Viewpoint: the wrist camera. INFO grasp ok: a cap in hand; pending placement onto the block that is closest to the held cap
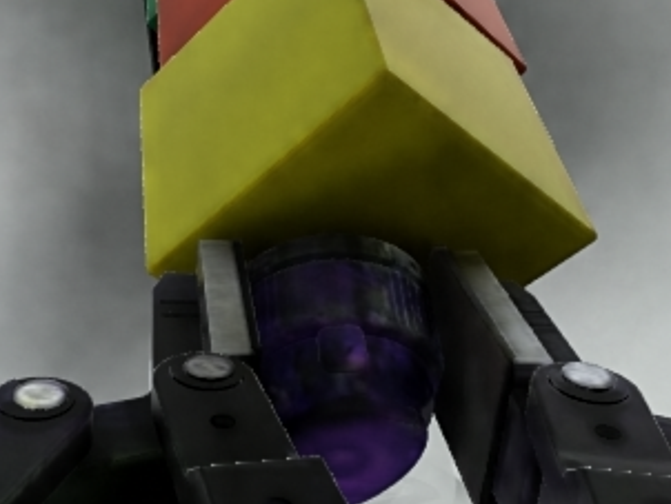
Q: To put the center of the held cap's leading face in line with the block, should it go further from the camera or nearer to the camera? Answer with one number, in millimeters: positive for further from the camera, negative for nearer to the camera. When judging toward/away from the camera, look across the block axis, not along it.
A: -5.9

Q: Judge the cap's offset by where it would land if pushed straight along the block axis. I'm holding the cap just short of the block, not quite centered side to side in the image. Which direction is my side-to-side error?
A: Leftward.

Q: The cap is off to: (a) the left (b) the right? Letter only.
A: a

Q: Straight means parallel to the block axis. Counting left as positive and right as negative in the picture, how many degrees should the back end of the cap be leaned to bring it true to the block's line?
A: -3°

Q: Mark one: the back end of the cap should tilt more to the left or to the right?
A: right

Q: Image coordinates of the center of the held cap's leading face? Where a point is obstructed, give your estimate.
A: (326, 303)

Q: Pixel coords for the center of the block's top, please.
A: (371, 257)

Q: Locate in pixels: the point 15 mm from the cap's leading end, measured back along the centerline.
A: (336, 380)

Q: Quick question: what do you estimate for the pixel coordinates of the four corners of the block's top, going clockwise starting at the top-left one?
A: (143, 275), (386, 68), (603, 239), (361, 400)

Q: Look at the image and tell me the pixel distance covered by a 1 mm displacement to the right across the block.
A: 6.6

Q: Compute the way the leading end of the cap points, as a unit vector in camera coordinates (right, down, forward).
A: [0.01, -0.69, 0.73]

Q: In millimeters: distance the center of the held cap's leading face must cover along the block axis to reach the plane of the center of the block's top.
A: 2.0 mm

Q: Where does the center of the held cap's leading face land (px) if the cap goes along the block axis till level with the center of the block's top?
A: (324, 294)

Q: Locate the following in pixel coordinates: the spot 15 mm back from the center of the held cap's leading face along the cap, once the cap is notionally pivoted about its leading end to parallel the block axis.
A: (341, 379)

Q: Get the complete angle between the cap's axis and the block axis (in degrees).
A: 3°
